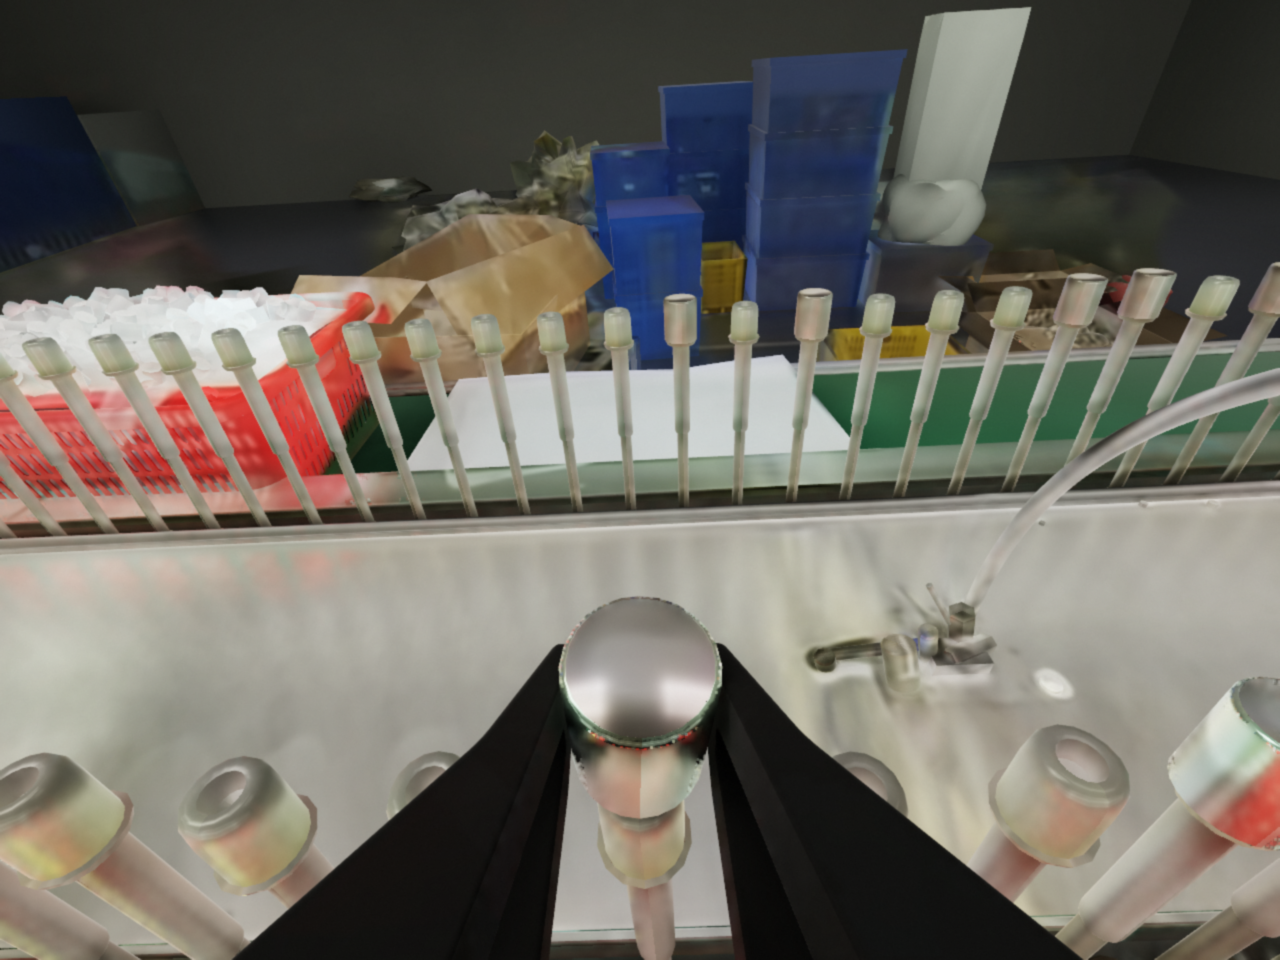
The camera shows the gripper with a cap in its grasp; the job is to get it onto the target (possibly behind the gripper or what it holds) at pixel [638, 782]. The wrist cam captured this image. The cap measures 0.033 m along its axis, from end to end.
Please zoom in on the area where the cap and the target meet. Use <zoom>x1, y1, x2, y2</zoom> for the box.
<zoom>450, 510, 870, 930</zoom>
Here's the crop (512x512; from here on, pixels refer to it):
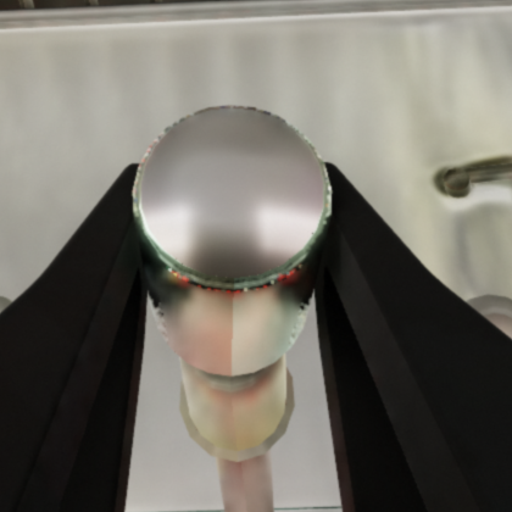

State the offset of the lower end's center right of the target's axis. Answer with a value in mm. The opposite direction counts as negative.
0.9

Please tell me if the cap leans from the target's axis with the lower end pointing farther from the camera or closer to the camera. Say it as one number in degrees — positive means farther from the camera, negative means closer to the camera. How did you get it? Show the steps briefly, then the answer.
Lower end at (230, 285)
30 mm back along its center line: (232, 193)
If it were straight, that would be at (218, 167)
The difference has a component of 25.9 px closer to the camera
At about 6.43 px/mm, that's 25.9 / 6.43 = 4.0 mm
Its rear end leans asin(4.0 / 30) = 8° that way, so its lower end points farther from the camera
=> 8

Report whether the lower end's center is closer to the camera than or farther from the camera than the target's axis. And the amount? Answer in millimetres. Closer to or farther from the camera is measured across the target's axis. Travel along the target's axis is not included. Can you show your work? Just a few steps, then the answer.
Lower end at (230, 285), target at (229, 331)
Gap along the axis ≈ 27.4 mm
Pushed straight on, it lands at (238, 364)
Its miss has a component of 33.3 px closer to the camera
Scale that way ≈ 5.59 px/mm
Offset = 33.3 / 5.59 = 6.0 mm
=> closer, 6.0 mm

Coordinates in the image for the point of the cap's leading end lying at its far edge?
(222, 209)

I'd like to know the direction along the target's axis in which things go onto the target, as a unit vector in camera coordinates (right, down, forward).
[0.05, 0.81, 0.59]

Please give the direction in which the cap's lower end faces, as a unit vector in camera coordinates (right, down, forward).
[-0.01, 0.72, 0.69]

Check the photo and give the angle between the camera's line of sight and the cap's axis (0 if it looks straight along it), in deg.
21°

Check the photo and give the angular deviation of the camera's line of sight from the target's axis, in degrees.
26°
